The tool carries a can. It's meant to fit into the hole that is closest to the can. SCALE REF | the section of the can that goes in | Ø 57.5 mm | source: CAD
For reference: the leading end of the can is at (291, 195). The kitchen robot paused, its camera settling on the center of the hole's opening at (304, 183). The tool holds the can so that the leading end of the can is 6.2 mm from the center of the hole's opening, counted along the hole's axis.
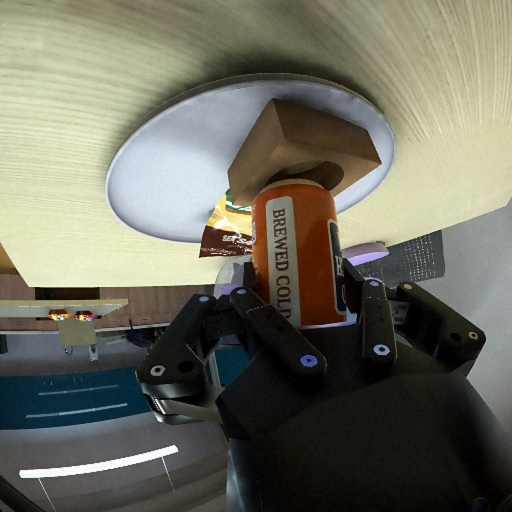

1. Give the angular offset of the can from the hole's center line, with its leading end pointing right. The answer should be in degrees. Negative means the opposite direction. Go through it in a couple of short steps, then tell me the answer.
Leading end at (291, 195)
50 mm back along its center line: (297, 265)
If it were straight, that would be at (307, 264)
The difference has a component of 9.5 px left
At about 1.55 px/mm, that's 9.5 / 1.55 = 6.1 mm
Its rear end leans asin(6.1 / 50) = 7° that way, so its leading end points right
=> +7

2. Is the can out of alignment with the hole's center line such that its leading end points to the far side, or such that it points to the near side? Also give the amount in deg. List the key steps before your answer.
If it were straight, the can would be seen about 66° from end-on
It's seen about 63° from end-on
Its rear end leans 66 - 63 = 3° to the near side, so its leading end points to the far side
=> 3° to the far side
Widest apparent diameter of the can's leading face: 67 px
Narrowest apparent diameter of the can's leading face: 31 px
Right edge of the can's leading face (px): (325, 190)
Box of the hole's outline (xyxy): [264, 160, 344, 201]
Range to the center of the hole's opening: 18.1 cm
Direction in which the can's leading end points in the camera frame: [-0.03, -0.97, 0.24]
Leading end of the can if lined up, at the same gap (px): (306, 191)
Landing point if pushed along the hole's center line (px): (290, 187)
